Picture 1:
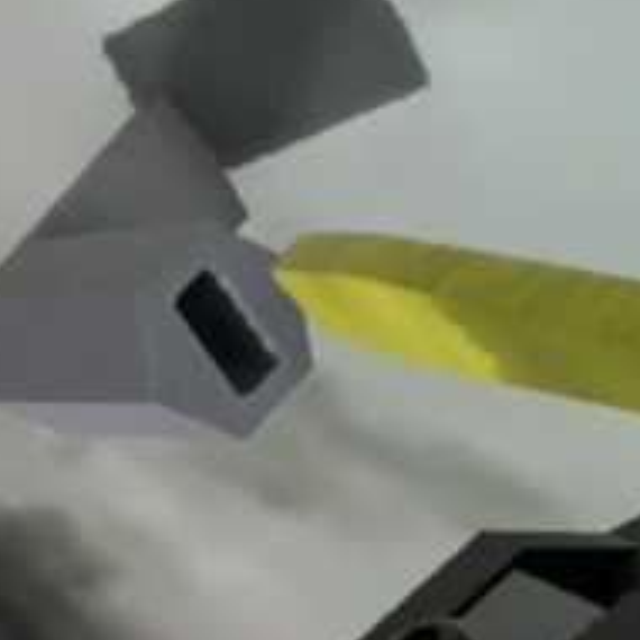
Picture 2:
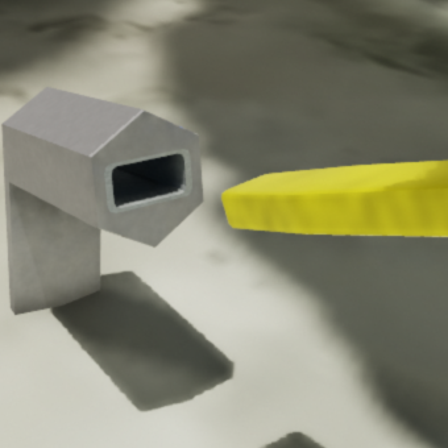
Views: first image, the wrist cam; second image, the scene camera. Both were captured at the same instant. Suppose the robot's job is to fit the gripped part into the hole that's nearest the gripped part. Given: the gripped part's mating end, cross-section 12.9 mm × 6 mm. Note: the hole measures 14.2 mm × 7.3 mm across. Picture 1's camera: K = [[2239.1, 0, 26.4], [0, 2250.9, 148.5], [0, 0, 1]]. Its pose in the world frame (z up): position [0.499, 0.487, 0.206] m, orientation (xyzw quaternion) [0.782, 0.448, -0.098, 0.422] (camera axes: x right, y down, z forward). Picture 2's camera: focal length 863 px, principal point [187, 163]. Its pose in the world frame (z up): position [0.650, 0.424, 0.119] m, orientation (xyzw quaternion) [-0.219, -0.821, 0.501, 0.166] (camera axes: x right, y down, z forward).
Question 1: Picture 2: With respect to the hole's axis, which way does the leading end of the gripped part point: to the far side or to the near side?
Far side

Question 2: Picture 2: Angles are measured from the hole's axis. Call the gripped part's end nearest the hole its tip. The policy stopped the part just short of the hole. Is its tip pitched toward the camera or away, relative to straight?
Its tip is pitched away from the camera.

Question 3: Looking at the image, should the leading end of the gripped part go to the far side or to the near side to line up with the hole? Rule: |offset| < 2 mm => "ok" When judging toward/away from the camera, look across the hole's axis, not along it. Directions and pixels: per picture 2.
Near side

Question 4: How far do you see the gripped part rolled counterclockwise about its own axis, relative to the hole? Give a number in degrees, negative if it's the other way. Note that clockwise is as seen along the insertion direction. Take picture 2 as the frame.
7

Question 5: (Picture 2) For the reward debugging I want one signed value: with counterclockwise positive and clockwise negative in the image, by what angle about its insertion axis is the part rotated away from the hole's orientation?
7°

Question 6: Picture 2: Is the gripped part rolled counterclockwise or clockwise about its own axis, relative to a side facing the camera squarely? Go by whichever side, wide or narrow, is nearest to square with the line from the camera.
Counterclockwise

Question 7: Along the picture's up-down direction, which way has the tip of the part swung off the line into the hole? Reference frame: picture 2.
Downward

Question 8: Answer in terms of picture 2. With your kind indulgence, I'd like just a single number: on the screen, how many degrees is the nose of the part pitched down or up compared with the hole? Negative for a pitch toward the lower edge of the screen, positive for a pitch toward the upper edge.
-11°
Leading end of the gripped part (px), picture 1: [312, 281]
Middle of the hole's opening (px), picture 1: [228, 330]
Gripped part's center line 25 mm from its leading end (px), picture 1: [429, 306]
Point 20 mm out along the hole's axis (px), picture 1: [334, 326]
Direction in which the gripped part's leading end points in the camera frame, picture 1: [-0.30, -0.03, 0.95]
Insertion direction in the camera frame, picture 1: [-0.47, 0.09, 0.88]
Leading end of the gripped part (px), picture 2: [247, 200]
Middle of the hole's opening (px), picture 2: [149, 180]
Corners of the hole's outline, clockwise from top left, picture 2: [110, 167], [183, 152], [186, 192], [114, 209]
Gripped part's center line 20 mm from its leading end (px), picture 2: [330, 199]
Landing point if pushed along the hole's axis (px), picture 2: [177, 176]
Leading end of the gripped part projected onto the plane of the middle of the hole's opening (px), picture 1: [202, 289]
